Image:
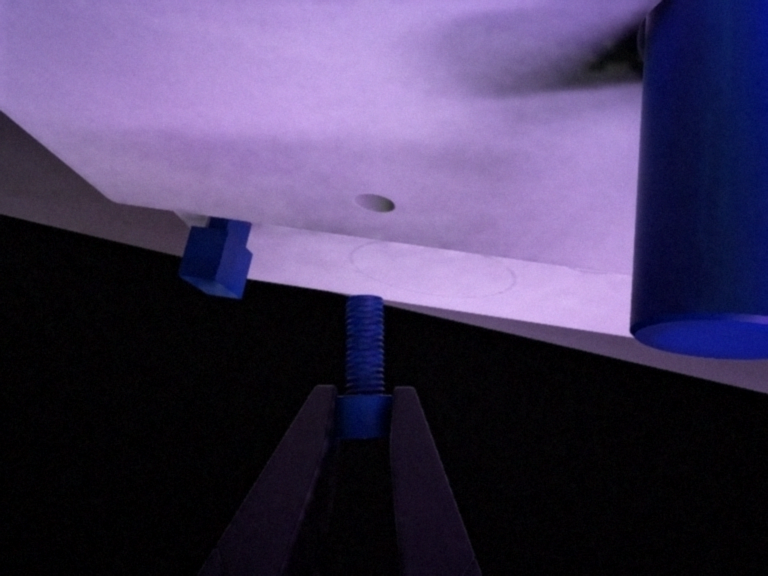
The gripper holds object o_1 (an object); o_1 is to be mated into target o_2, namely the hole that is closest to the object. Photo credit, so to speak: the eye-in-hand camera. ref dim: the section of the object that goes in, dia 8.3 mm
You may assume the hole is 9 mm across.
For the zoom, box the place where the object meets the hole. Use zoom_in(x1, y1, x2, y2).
zoom_in(160, 80, 550, 470)
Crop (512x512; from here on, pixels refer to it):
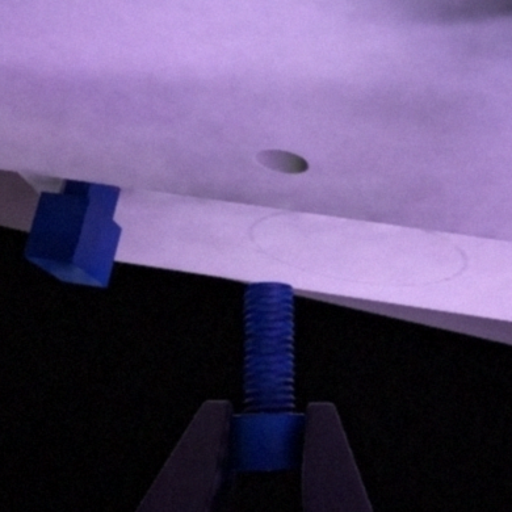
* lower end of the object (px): [268, 287]
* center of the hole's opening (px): [281, 162]
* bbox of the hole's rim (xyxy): [255, 150, 307, 174]
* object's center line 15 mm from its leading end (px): [270, 381]
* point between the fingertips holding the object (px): [278, 409]
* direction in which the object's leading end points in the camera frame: [-0.02, -0.97, 0.26]
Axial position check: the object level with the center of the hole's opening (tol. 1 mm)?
no
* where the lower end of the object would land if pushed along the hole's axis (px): [291, 165]
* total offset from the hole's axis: 1.8 mm
